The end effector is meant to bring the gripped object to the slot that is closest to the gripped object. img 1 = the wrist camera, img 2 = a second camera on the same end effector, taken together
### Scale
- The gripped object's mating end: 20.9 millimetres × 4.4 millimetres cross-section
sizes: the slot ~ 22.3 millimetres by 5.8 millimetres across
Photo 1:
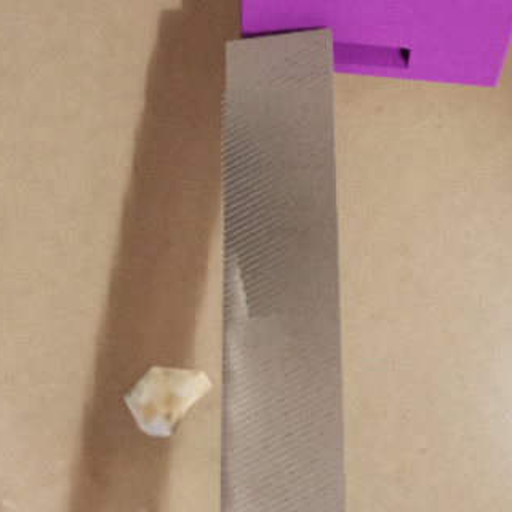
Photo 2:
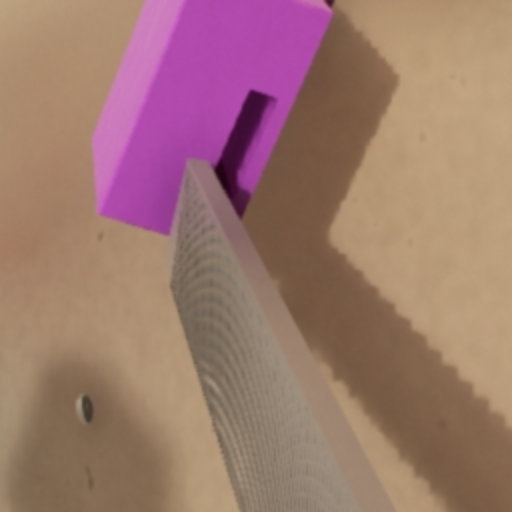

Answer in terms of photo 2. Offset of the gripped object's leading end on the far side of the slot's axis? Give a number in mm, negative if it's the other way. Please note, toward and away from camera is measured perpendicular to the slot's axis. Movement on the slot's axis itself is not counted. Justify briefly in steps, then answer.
Photo 2: leading end at (185, 208), slot at (240, 147)
Photo 1: leading end at (279, 38), slot at (351, 53)
Let g be the gap along the axis, d the offset away from photo 2's camera, and s the offset to the right in photo 2
s ≈ -13.0 mm
In photo 2 it looks 7.1 mm out along the axis: 0.41 g + 0.91 d + 0.07 s = 7.1
In photo 1 it looks -1.7 mm out along the axis: 0.78 g + 0.36 d + 0.5 s = -1.7
Solving: g = 2.6 mm, d = 7.6 mm
Final answer: 7.6

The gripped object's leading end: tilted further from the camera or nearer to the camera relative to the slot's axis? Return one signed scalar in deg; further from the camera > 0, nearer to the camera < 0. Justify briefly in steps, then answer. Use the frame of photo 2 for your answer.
If it were straight, the gripped object would be seen about 26° from end-on
It's seen about 23° from end-on
Its rear end leans 26 - 23 = 3° nearer to the camera, so its leading end points further from the camera
Final answer: 3

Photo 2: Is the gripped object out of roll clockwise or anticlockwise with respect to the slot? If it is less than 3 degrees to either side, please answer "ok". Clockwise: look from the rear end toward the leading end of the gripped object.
Anticlockwise

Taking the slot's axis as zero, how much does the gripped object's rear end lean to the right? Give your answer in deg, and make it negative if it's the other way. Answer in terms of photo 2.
4
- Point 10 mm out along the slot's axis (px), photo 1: (347, 99)
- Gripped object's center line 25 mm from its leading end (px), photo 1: (279, 158)
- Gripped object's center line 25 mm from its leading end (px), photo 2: (208, 262)
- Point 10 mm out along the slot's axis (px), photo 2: (248, 169)
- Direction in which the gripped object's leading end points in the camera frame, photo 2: [-0.18, -0.30, 0.94]
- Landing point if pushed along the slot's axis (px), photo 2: (183, 202)
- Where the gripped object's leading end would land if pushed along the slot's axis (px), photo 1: (281, 25)
